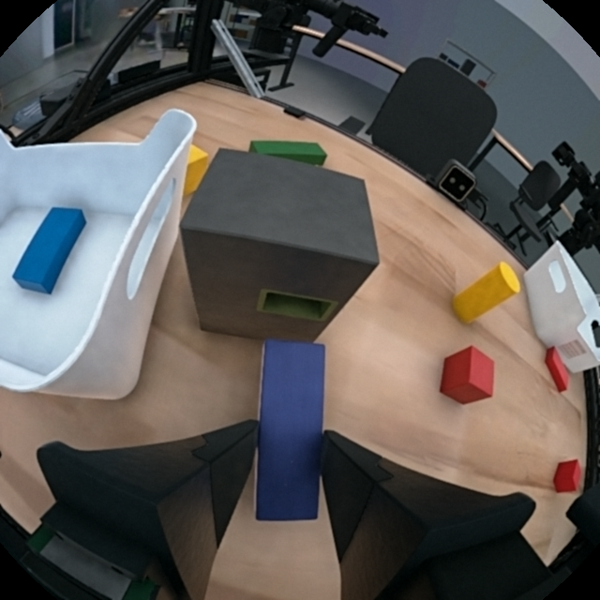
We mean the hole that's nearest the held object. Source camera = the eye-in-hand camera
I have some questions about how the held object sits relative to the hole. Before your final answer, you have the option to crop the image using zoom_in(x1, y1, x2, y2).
zoom_in(90, 210, 460, 580)
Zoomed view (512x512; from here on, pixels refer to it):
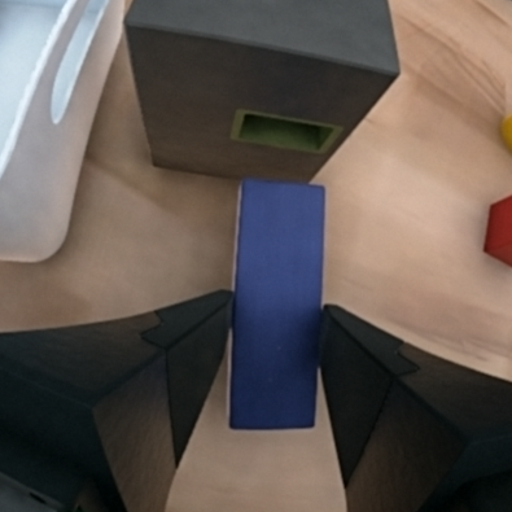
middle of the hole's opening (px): (284,133)
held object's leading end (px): (281,186)
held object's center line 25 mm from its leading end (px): (276,266)
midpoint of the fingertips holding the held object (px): (277,306)
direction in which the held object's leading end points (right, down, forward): [0.05, -0.93, 0.37]
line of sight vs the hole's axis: 62°
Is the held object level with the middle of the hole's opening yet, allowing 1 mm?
no
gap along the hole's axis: 12.2 mm
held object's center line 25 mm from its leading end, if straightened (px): (276,265)
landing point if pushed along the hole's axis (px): (283,151)
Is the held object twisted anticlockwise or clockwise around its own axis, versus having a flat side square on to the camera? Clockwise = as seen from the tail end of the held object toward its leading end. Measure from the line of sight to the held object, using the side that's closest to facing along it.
clockwise
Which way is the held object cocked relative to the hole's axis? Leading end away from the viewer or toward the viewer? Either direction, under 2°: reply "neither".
toward
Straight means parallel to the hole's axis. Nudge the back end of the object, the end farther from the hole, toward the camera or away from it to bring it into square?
Toward the camera
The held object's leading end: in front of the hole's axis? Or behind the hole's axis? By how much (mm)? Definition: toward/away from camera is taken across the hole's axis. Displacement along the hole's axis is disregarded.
behind, 12.1 mm
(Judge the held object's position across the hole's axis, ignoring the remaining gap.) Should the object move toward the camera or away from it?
toward
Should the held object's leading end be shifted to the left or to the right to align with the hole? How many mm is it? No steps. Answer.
right, 0.1 mm
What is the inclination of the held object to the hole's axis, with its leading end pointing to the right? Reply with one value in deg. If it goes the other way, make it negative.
-1
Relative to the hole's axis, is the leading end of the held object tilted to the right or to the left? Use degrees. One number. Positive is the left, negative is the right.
1
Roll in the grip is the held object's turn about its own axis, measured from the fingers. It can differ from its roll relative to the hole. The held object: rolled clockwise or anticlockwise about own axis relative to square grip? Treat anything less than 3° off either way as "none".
clockwise
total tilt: 8°
